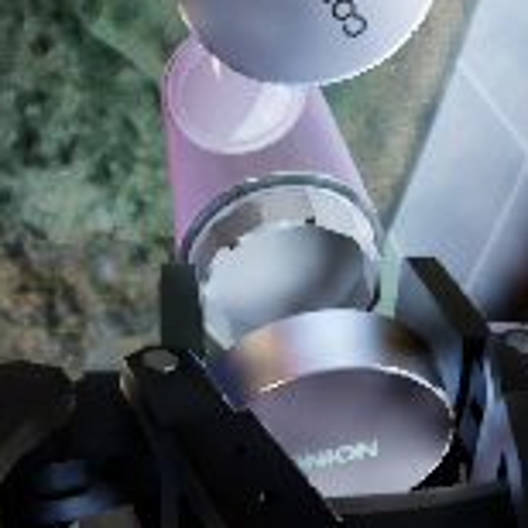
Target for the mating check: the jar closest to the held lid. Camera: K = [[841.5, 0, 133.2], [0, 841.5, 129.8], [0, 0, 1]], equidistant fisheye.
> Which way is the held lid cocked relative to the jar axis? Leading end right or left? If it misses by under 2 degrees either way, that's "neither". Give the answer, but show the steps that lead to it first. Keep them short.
Leading end at (316, 399)
10 mm back along its center line: (326, 443)
If it were straight, that would be at (327, 442)
The difference has a component of 1.3 px left
At about 6.02 px/mm, that's 1.3 / 6.02 = 0.2 mm
Its back end leans asin(0.2 / 10) = 1° that way, so its leading end points right
=> neither

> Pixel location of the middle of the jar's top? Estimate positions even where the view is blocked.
(290, 295)

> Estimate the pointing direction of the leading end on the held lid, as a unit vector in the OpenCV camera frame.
[0.00, -0.51, 0.86]

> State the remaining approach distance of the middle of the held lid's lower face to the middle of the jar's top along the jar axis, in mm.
25.8 mm

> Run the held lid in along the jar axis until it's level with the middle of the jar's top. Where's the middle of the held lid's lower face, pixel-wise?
(293, 302)
